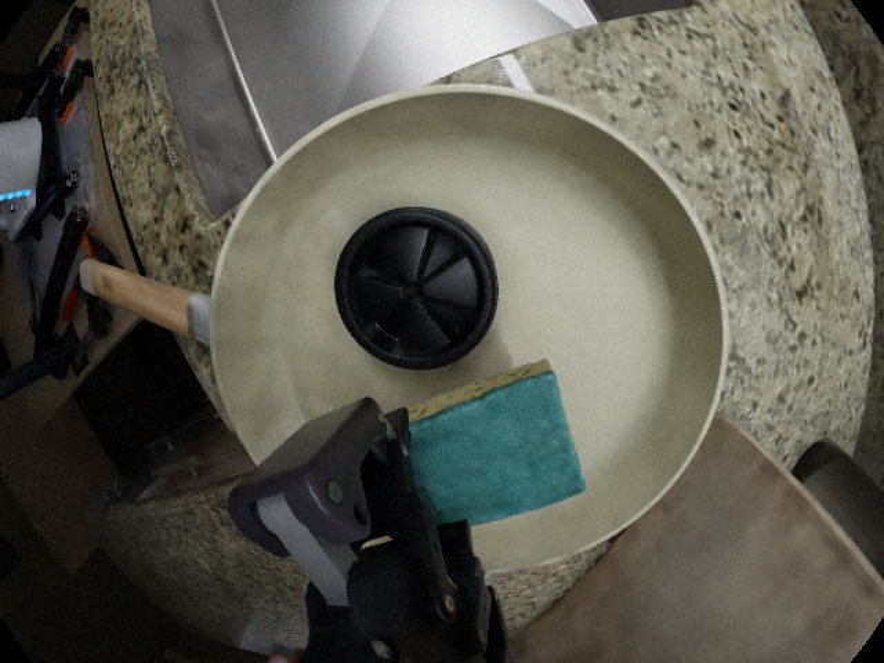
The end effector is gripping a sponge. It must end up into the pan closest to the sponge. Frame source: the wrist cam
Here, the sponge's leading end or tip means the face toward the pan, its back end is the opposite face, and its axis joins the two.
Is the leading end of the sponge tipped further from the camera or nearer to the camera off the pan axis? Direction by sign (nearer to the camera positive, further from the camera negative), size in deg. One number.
0

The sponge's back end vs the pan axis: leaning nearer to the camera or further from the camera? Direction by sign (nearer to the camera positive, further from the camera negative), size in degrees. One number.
0

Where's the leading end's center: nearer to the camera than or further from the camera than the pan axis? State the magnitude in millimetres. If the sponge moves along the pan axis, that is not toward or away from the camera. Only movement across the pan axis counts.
28.2 mm further

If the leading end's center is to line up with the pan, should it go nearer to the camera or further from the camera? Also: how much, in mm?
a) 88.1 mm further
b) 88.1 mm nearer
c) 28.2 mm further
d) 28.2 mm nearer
d
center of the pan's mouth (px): [456, 403]
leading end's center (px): [456, 453]
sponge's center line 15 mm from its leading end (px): [454, 472]
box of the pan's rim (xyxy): [213, 91, 722, 570]
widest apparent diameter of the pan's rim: 511 px
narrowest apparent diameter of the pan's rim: 475 px
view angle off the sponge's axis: 38 degrees
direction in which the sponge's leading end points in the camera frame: [0.12, -0.31, 0.94]
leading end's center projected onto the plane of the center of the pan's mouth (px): [457, 450]
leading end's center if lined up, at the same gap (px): [456, 406]
